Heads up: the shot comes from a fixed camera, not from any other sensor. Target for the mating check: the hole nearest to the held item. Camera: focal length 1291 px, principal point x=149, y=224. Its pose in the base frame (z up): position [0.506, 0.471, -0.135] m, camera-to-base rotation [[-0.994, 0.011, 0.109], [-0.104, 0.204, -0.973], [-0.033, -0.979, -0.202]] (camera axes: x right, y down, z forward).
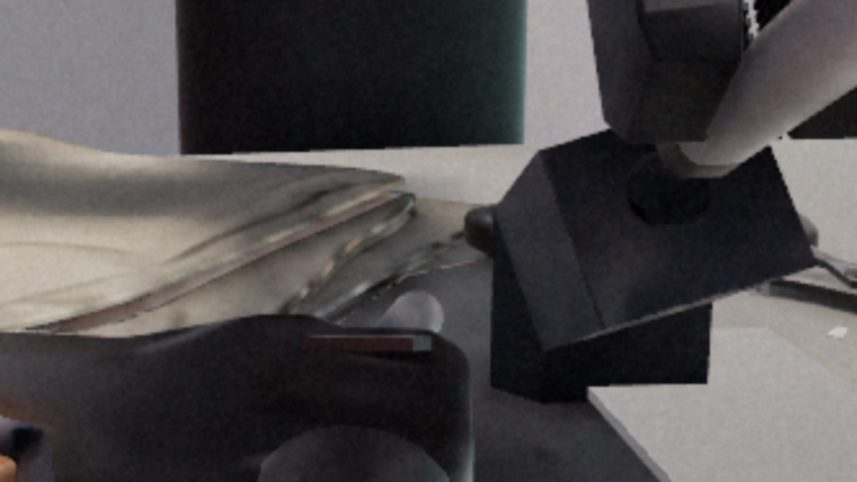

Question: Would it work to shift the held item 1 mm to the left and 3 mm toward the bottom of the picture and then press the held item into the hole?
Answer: Yes. It's already straight, so go ahead.
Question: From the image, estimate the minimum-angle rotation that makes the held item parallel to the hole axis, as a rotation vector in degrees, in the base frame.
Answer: [0, 0, 0]
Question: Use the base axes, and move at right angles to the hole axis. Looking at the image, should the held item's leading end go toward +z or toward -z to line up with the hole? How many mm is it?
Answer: 3 mm -z
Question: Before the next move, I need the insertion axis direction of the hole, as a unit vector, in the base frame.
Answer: [-0.03, -0.93, -0.36]
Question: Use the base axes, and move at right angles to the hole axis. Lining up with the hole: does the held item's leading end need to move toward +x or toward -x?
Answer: +x
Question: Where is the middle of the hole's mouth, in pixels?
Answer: x=667, y=189
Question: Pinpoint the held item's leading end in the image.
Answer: x=693, y=146
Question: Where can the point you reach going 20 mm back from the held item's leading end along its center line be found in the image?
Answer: x=756, y=97
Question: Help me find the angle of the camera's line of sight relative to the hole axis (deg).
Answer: 18
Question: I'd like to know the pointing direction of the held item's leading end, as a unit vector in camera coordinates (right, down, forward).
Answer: [0.14, 0.15, 0.98]
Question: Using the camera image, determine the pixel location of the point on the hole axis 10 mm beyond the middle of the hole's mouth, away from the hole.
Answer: x=693, y=170
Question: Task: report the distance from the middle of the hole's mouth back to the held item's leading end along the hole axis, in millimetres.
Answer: 8
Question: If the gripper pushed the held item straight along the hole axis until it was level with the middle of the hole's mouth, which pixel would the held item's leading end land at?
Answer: x=673, y=162
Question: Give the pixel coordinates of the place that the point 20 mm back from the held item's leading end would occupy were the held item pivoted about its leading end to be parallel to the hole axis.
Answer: x=758, y=96
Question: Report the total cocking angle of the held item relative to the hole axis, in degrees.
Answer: 0
